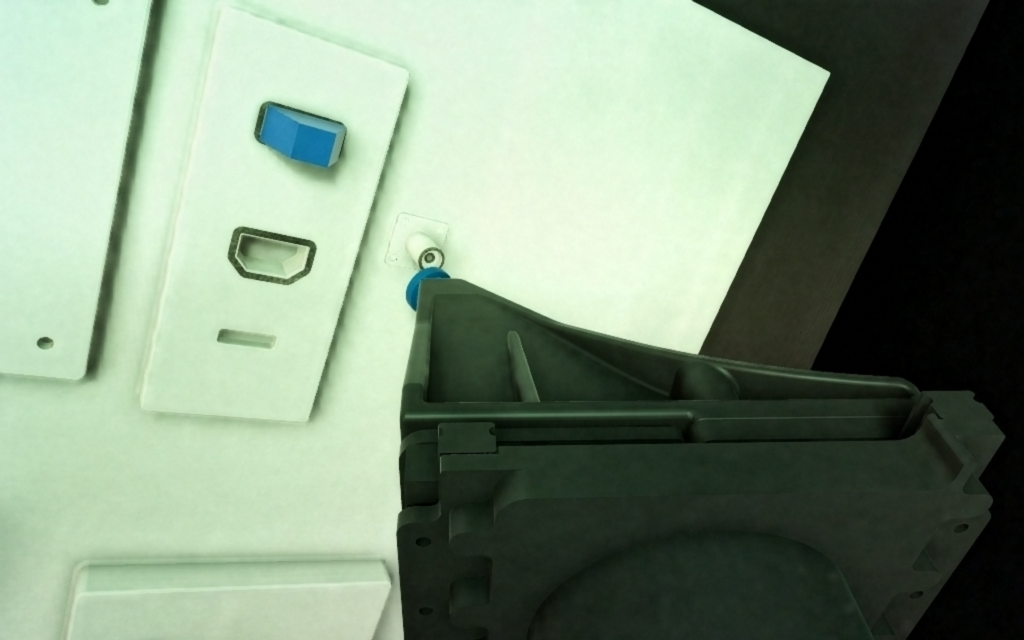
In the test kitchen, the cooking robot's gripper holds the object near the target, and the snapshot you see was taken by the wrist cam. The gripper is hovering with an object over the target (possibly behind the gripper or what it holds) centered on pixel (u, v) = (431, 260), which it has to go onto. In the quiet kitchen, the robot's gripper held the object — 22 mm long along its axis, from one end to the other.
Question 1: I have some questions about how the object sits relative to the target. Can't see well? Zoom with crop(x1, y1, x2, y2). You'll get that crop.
crop(360, 220, 470, 330)
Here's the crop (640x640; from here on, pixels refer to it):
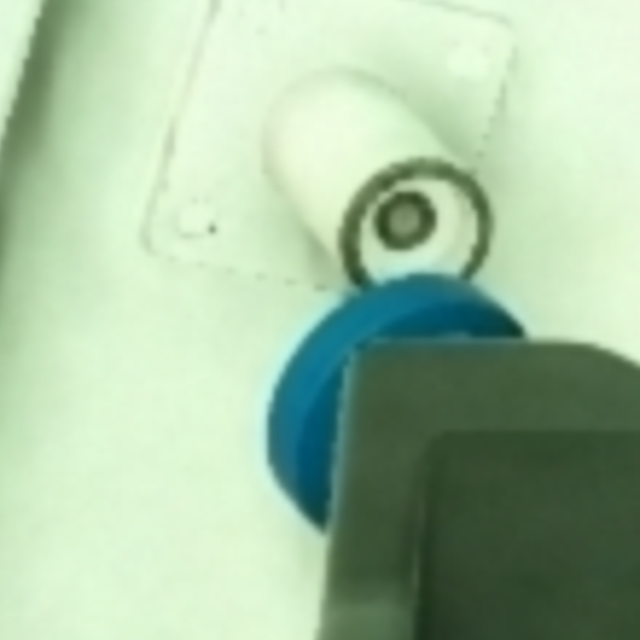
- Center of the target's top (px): (418, 236)
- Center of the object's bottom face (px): (387, 395)
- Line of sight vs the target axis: 28 degrees
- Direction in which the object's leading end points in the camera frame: [-0.56, -0.51, 0.65]
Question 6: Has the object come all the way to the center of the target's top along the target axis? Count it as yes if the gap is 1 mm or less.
No
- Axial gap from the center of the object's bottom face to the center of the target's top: 10.2 mm
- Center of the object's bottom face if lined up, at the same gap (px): (482, 308)
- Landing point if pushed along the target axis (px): (327, 319)
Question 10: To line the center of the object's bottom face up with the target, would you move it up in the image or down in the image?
Up
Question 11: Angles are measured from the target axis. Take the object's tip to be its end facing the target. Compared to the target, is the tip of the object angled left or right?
Left.
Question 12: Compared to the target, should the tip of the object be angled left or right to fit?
Right.
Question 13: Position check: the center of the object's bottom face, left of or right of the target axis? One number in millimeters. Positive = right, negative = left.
-5.3
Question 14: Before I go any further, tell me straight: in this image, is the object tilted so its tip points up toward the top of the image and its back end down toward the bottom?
Yes
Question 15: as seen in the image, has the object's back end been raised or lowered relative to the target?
it's been lowered.
